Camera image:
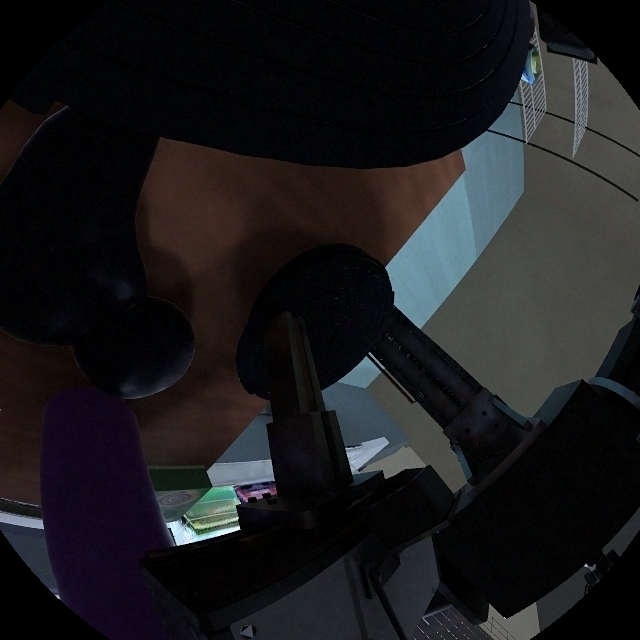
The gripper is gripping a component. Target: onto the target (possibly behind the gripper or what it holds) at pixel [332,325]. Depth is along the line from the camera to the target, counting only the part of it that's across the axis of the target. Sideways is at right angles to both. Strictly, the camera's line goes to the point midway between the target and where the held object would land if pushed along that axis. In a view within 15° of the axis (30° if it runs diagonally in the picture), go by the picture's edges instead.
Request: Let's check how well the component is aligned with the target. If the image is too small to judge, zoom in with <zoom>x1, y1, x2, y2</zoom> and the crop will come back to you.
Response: <zoom>130, 90, 480, 440</zoom>
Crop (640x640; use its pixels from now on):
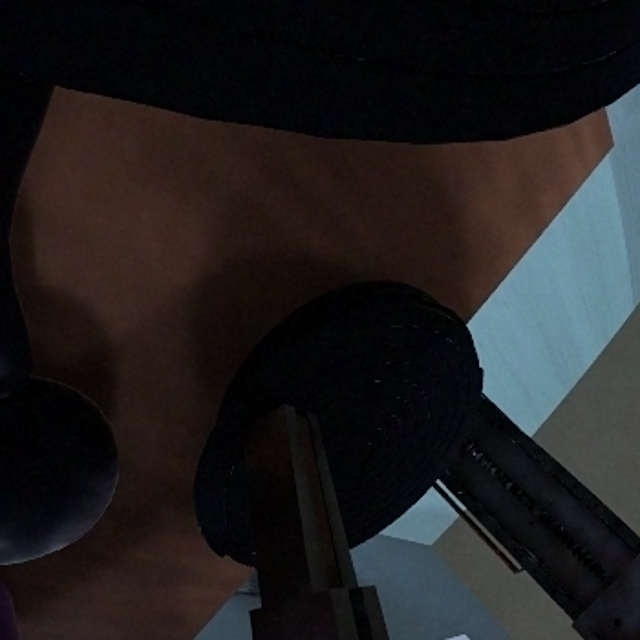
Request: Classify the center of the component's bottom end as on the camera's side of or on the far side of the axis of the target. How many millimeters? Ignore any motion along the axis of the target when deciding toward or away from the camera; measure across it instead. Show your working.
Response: Leading end at (353, 454), target at (370, 430)
Gap along the axis ≈ 18.0 mm
Pushed straight on, it lands at (327, 424)
Its miss has a component of 33.9 px towards the camera
Scale that way ≈ 1.51 px/mm
Offset = 33.9 / 1.51 = 22.5 mm
Answer: Camera's side, 22.5 mm
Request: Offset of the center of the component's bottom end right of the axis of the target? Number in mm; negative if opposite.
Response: -11.1
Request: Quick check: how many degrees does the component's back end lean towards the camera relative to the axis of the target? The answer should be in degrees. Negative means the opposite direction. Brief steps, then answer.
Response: If it were straight, the component would be seen about 56° from end-on
It's seen about 57° from end-on
Its back end leans 57 - 56 = 1° away from the camera, so its leading end points towards the camera
Answer: -1
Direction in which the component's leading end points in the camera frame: [-0.53, -0.60, 0.60]
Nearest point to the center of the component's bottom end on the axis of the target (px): (396, 458)
